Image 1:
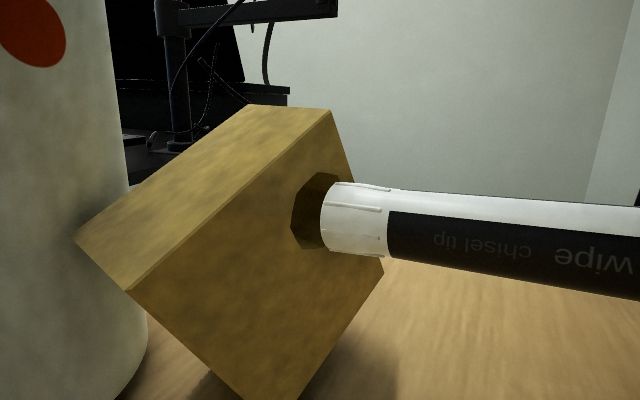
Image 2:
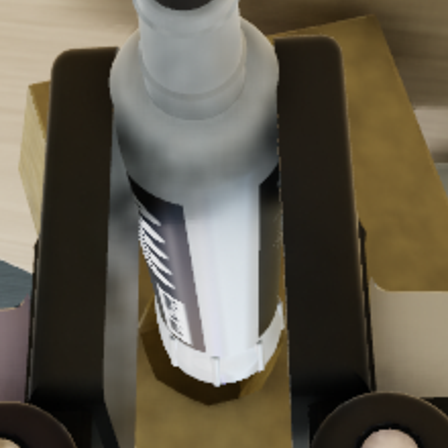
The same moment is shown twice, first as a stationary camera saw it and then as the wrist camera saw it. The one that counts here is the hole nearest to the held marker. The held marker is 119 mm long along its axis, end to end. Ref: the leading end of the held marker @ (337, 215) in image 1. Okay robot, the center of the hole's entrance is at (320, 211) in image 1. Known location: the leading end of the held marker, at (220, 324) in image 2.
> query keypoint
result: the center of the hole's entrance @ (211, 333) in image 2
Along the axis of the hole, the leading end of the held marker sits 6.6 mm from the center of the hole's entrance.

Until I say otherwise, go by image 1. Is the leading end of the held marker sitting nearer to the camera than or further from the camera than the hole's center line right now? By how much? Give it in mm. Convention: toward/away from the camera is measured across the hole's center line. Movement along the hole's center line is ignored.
Nearer, 0.5 mm
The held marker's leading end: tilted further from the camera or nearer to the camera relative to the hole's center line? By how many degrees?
Nearer, 8 deg
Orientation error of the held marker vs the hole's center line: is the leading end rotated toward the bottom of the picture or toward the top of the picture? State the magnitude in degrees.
Down, 9 deg
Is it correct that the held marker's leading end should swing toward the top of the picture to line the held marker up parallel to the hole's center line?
Yes
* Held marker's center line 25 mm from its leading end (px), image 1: (428, 227)
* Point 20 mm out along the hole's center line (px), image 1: (378, 229)
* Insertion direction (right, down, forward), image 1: [-0.74, -0.21, 0.64]
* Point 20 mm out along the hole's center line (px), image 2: (236, 296)
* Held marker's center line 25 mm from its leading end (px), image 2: (216, 280)
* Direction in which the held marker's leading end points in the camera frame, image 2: [0.05, 0.32, 0.95]
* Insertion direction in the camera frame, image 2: [-0.16, 0.35, 0.92]
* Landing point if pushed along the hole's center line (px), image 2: (213, 336)
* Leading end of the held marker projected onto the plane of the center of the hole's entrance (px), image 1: (319, 210)
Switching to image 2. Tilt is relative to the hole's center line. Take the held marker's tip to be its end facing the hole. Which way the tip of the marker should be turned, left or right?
It should be turned to the left.
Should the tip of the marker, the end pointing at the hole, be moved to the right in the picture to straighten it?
No
